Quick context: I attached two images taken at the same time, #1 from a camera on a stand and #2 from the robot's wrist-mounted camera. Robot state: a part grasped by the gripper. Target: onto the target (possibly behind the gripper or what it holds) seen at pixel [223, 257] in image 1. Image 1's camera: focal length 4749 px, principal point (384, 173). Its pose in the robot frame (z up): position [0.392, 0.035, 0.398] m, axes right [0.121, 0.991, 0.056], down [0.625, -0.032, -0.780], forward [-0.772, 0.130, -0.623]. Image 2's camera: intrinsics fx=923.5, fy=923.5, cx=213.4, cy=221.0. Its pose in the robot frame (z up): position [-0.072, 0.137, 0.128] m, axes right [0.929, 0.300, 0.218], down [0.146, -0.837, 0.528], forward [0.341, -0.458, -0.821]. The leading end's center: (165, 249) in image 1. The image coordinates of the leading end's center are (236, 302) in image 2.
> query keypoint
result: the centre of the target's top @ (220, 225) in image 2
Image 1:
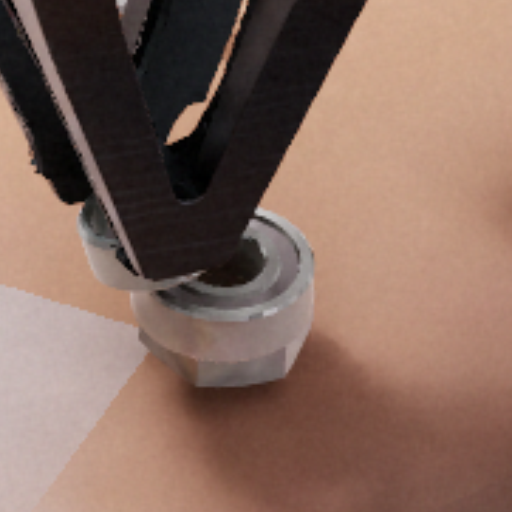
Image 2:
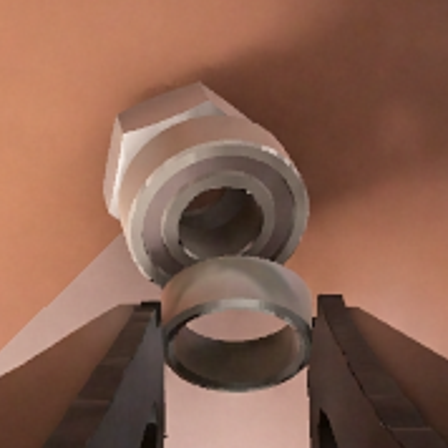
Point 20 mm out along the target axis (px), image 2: (266, 335)
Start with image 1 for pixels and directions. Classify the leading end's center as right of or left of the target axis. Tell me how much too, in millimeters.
Left, 6.9 mm
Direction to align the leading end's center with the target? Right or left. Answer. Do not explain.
Right
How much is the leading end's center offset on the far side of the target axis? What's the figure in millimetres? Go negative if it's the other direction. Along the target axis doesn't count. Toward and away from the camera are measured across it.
-4.2
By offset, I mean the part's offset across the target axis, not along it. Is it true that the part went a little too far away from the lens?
No
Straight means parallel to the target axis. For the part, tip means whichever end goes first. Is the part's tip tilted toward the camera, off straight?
Yes.
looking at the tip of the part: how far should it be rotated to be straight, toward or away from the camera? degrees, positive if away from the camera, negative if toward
+6°
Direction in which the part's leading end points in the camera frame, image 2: [0.00, -0.73, 0.68]
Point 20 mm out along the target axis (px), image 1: (229, 122)
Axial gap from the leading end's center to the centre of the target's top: 4.2 mm
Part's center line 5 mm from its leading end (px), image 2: (236, 337)
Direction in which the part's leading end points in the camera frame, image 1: [0.26, 0.81, 0.53]
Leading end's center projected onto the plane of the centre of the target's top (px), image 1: (164, 277)
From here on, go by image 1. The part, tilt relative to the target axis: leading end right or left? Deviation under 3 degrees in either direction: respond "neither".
Right
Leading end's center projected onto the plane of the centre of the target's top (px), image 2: (227, 280)
